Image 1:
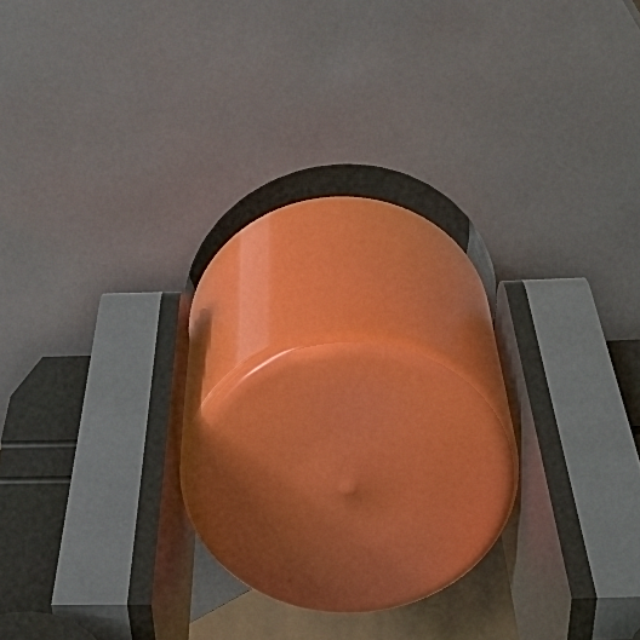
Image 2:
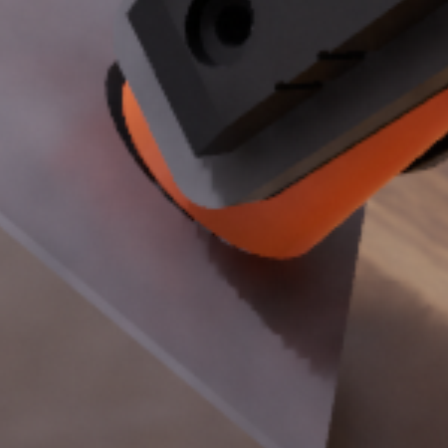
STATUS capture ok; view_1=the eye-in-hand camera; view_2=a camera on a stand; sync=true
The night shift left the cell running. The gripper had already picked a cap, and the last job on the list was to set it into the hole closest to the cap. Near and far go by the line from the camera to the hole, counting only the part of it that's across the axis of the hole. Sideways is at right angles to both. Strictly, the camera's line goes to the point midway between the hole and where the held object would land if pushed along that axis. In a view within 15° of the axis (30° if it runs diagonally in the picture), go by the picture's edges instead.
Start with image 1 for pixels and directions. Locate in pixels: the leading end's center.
[338, 332]
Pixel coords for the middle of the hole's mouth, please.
[339, 308]
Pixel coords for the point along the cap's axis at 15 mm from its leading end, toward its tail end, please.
[344, 419]
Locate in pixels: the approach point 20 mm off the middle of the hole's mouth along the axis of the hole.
[362, 423]
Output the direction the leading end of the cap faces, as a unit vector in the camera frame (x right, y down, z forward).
[0.07, -0.48, 0.88]
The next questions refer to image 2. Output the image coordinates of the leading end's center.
[224, 156]
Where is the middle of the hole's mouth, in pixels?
[208, 150]
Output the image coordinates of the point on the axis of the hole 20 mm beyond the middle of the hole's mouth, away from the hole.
[345, 18]
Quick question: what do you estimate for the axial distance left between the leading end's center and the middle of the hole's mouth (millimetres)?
1.2 mm
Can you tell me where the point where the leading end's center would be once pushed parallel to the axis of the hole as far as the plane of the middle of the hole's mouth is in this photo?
[216, 163]
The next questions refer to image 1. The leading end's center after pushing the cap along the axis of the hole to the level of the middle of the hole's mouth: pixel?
[337, 325]
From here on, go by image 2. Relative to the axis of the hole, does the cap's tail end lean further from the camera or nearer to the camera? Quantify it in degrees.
nearer, 3°
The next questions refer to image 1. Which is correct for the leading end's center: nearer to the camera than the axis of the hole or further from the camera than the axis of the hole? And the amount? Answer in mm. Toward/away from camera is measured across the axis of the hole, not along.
further, 1.7 mm
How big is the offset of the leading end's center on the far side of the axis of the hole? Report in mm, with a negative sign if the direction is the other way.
1.7
